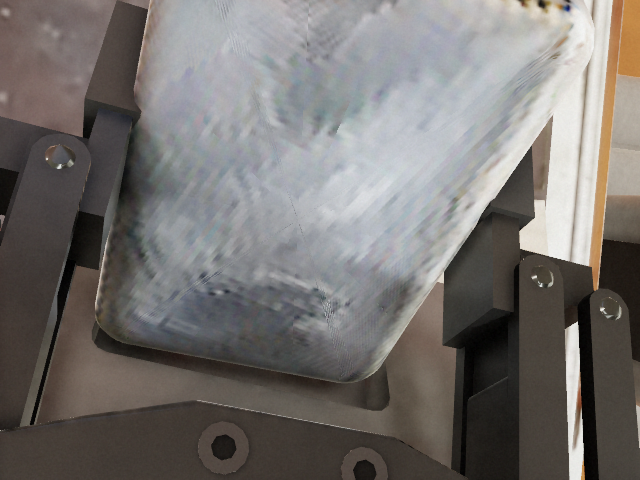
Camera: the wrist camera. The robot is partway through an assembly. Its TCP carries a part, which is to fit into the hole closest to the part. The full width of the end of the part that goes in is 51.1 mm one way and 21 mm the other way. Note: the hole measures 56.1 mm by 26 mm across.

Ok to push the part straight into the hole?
No. Swing the part's rear end 13° away from the camera, pivoting on its leading end. Shift the part 2.1 mm right and 2.0 mm away from the camera. Then slide it straight in.
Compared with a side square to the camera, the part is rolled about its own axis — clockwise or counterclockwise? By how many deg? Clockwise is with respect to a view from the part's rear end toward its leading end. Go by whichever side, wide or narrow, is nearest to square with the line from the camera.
Counterclockwise, 10°
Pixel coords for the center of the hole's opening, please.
(249, 334)
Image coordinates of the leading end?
(241, 324)
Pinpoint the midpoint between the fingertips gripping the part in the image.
(316, 106)
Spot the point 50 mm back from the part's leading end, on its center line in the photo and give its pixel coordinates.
(313, 115)
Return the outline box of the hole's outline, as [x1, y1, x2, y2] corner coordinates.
[85, 259, 392, 415]
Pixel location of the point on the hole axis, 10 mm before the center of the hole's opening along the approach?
(264, 294)
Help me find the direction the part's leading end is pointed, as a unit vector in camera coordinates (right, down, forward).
[-0.27, 0.67, 0.69]
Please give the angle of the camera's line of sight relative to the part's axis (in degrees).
38°
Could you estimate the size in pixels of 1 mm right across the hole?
5.2
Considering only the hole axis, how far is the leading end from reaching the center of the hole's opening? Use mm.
3.3 mm
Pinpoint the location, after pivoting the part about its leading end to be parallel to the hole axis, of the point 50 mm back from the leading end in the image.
(326, 82)
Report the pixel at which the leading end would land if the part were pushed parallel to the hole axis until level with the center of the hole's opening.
(237, 337)
